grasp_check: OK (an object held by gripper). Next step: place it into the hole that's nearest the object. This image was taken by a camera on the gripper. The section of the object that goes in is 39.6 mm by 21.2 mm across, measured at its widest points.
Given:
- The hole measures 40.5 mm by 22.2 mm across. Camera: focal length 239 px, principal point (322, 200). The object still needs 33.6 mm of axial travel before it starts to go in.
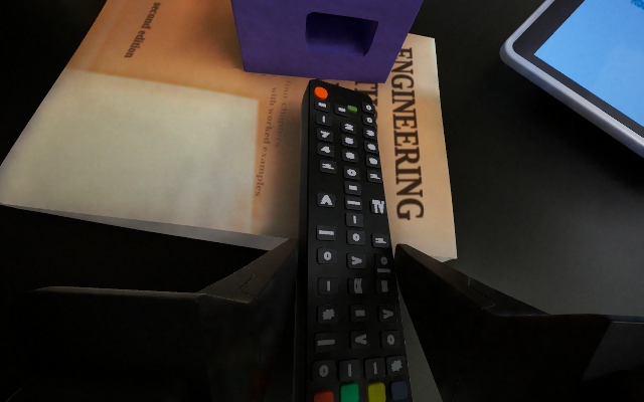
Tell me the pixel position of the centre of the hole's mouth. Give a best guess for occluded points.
(339, 36)
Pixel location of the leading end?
(335, 97)
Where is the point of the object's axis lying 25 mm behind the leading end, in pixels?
(337, 133)
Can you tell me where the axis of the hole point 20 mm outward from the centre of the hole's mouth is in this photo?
(341, 60)
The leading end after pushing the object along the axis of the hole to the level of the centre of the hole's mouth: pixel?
(333, 57)
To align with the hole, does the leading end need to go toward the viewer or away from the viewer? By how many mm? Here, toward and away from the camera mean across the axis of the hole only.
13 mm toward
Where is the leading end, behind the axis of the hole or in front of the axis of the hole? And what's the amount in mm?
13 mm behind
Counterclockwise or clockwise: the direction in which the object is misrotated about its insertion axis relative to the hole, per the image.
clockwise
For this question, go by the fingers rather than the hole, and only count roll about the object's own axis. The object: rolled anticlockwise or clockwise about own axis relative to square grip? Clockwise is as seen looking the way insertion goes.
clockwise
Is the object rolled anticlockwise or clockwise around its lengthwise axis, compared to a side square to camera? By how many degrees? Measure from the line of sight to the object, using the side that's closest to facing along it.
26° clockwise
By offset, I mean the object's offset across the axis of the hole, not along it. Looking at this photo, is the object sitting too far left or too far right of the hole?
It's sitting too far left.
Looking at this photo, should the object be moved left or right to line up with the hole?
It should be moved right.
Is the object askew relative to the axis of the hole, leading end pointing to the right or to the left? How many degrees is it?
1° right
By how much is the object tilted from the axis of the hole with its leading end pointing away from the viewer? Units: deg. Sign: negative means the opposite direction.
-1
